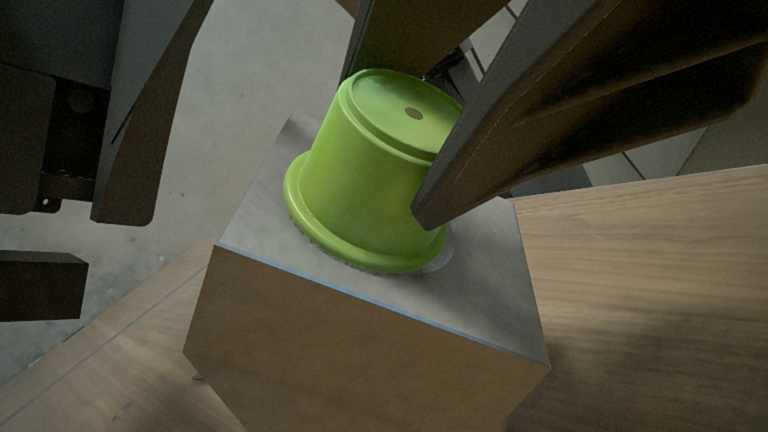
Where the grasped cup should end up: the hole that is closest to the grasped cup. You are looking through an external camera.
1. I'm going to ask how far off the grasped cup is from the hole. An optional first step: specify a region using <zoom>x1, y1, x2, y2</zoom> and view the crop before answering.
<zoom>150, 10, 550, 410</zoom>
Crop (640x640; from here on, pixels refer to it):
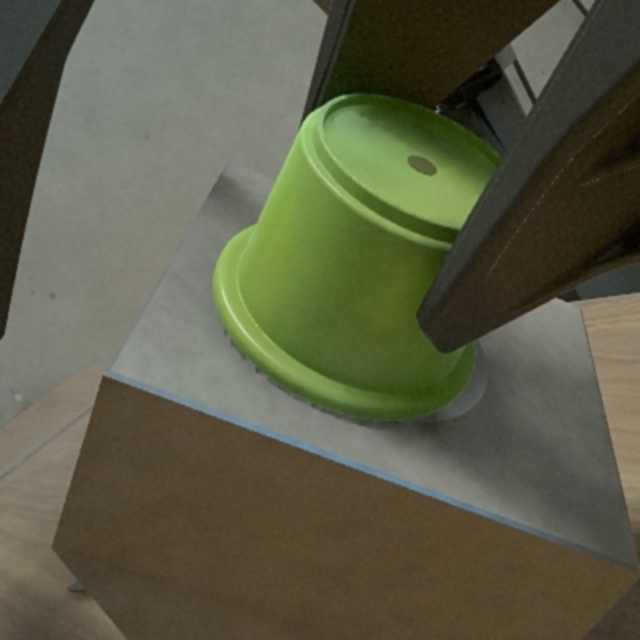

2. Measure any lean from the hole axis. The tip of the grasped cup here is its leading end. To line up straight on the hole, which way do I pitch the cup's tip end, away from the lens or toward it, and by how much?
Toward the lens, 5°

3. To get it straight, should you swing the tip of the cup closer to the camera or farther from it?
closer

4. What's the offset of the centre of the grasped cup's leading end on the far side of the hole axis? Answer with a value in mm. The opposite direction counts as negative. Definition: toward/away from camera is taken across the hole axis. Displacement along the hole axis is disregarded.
-4.4
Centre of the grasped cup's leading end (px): (346, 315)
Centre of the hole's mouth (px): (364, 321)
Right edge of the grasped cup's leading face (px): (468, 377)
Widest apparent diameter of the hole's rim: 278 px
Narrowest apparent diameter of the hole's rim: 149 px
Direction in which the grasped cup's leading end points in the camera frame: [-0.37, 0.70, 0.61]
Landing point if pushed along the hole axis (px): (342, 324)
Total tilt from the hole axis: 5°
